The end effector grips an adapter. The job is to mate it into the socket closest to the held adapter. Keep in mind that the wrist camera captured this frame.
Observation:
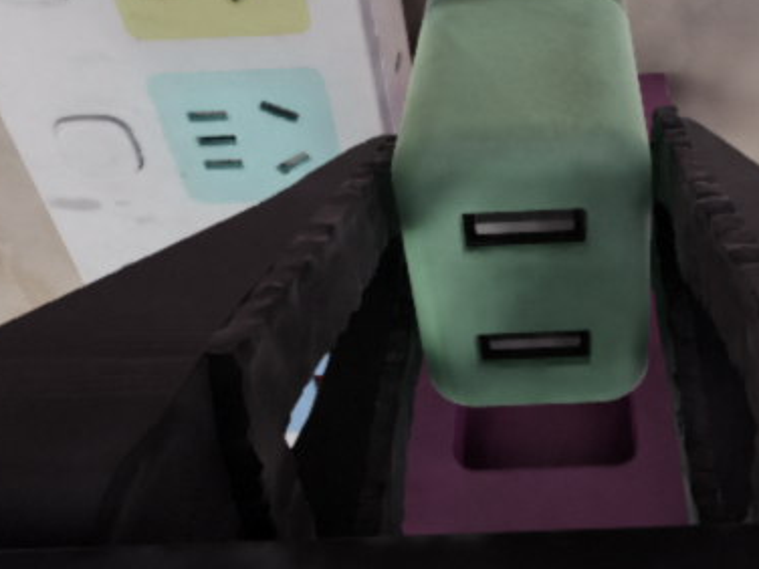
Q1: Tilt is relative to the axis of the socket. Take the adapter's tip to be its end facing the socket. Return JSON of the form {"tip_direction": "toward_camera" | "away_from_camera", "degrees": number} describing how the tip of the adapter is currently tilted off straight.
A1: {"tip_direction": "toward_camera", "degrees": 3.5}

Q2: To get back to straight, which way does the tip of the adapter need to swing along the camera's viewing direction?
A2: Away from the camera

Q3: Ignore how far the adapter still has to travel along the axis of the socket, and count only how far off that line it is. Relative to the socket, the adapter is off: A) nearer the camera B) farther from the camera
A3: A

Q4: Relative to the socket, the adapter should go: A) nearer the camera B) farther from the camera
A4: B

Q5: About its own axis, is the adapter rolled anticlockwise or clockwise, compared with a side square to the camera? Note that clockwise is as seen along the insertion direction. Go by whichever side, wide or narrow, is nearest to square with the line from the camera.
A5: clockwise

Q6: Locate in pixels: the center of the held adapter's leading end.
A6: (539, 280)

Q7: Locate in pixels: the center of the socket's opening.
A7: (544, 339)

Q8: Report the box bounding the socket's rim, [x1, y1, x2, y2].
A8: [451, 236, 640, 471]

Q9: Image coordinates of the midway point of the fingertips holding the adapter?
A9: (531, 164)

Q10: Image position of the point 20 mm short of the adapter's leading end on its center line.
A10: (531, 169)

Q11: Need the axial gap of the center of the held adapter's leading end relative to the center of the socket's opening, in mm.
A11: 26.3

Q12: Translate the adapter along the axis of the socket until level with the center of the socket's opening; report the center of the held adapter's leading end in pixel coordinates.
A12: (548, 392)

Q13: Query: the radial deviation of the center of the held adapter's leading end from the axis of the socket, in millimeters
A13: 10.3
